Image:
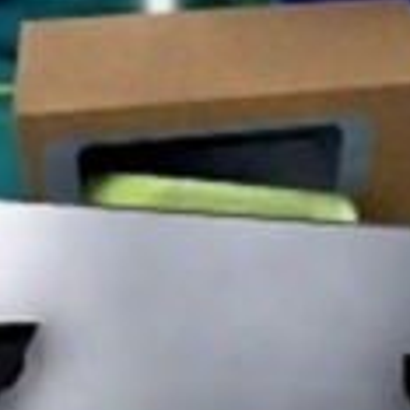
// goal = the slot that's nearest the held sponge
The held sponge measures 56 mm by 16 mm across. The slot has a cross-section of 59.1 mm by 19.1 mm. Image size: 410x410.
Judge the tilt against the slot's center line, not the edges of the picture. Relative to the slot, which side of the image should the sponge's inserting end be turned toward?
Left
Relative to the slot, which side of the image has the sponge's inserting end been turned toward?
Right
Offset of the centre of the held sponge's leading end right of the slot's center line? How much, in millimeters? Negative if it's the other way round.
-1
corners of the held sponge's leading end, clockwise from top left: (93, 167), (351, 190), (339, 245), (95, 222)
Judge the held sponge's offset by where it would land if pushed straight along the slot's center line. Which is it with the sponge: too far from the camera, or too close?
Too far from the camera, 2 mm.
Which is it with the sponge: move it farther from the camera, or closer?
Move it closer to the camera, 2 mm.
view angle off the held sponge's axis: 41°
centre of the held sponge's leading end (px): (219, 207)
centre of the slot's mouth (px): (212, 169)
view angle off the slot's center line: 39°
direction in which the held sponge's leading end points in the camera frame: [0.07, -0.58, 0.81]
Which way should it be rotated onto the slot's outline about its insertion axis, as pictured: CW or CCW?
CCW
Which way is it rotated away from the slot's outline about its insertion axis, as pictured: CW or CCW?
CW
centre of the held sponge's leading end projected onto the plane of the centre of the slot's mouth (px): (212, 177)
